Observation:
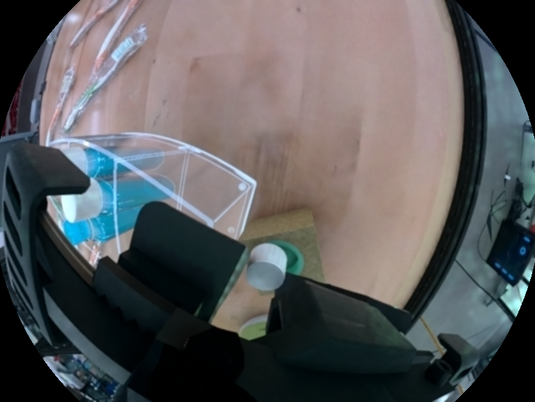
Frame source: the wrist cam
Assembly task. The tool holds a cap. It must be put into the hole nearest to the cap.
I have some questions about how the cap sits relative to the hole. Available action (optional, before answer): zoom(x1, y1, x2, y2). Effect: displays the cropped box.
zoom(200, 190, 320, 310)
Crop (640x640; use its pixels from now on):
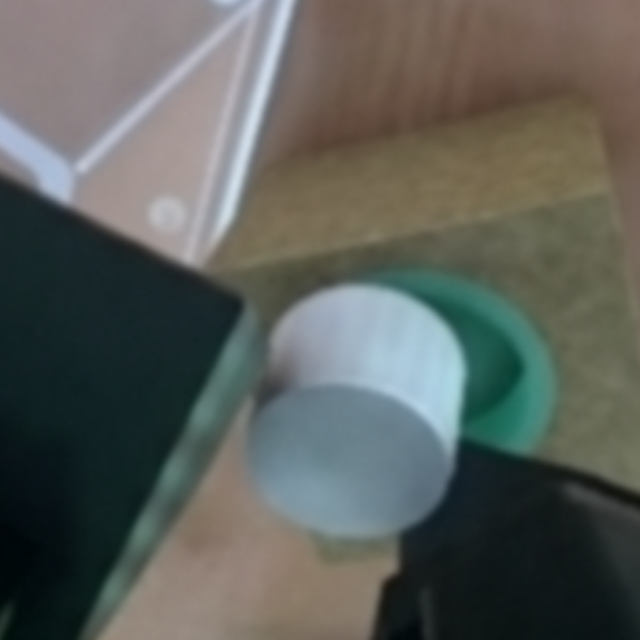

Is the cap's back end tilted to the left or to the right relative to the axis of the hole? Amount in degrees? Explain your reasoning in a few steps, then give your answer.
Leading end at (365, 367)
10 mm back along its center line: (355, 418)
If it were straight, that would be at (353, 416)
The difference has a component of 2.2 px to the right
At about 9.11 px/mm, that's 2.2 / 9.11 = 0.2 mm
Its back end leans asin(0.2 / 10) = 1° that way, so its leading end points to the left
Final answer: right, 1°

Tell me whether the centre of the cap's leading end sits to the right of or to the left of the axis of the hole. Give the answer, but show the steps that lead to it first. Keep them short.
Leading end at (365, 367), hole at (414, 391)
Gap along the axis ≈ 4.7 mm
Pushed straight in, it lands at (371, 346)
Its miss has a component of 51.8 px to the left
Scale that way ≈ 8.1 px/mm
Offset = 51.8 / 8.1 = 6.4 mm
Final answer: left

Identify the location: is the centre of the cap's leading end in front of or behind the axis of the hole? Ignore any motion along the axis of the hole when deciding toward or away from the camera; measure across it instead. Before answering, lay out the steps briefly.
Leading end at (365, 367), hole at (414, 391)
Gap along the axis ≈ 4.7 mm
Pushed straight in, it lands at (371, 346)
Its miss has a component of 35.7 px toward the viewer
Scale that way ≈ 6.6 px/mm
Offset = 35.7 / 6.6 = 5.4 mm
Final answer: in front
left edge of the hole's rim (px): (302, 368)
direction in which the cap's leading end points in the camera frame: [0.12, -0.31, 0.94]
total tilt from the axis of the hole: 2°
